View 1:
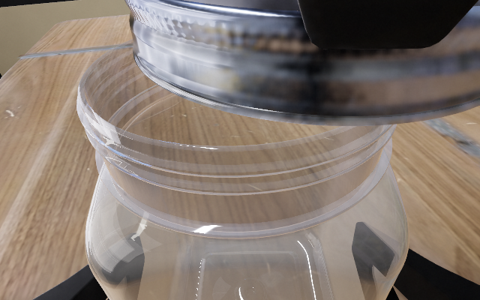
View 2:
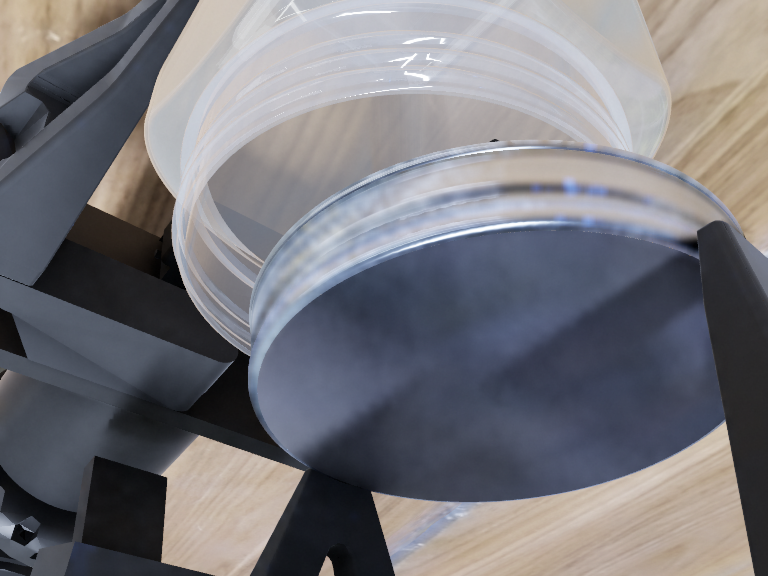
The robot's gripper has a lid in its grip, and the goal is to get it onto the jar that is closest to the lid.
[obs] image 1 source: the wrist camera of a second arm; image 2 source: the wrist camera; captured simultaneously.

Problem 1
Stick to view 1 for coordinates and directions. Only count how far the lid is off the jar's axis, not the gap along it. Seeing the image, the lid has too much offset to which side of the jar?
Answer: The right
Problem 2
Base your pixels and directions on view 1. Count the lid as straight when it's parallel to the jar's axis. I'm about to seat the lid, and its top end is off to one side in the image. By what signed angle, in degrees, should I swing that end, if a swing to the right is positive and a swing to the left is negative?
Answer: -2°
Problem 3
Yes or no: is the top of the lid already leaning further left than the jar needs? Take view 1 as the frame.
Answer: no
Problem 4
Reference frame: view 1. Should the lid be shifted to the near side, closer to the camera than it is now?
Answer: Yes
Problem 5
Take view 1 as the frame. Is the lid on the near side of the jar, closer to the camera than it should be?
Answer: No
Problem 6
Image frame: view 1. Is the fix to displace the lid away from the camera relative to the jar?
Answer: No
